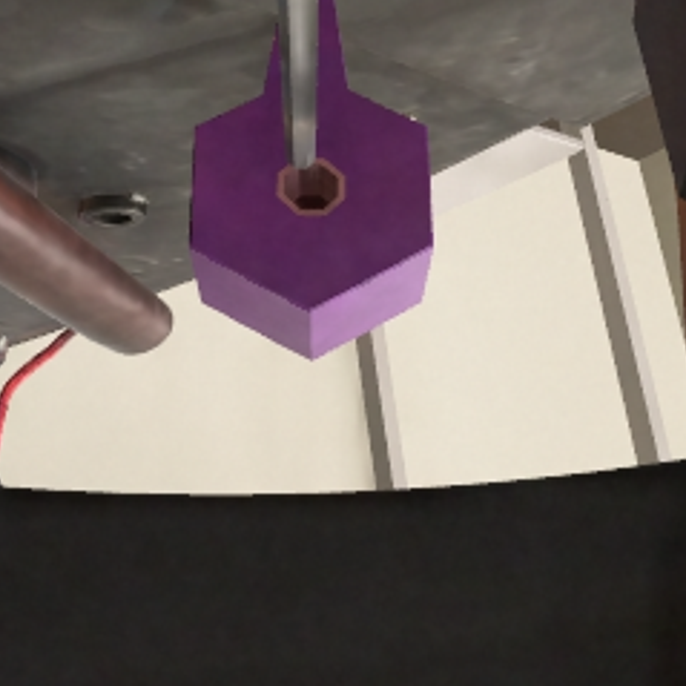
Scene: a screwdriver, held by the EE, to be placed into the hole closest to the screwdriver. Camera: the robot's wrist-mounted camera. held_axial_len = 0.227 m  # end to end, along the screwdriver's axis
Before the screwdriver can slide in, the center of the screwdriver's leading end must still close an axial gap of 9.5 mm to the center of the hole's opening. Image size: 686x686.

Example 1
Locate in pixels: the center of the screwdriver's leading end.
(301, 157)
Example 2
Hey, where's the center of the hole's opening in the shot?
(311, 186)
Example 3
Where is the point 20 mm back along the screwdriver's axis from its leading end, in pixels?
(297, 109)
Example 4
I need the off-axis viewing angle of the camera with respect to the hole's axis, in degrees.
22
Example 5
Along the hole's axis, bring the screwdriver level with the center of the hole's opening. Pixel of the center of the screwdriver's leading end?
(301, 178)
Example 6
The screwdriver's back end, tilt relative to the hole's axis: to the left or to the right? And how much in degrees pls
1 degree left
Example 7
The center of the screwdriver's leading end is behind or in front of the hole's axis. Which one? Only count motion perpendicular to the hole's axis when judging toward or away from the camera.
behind
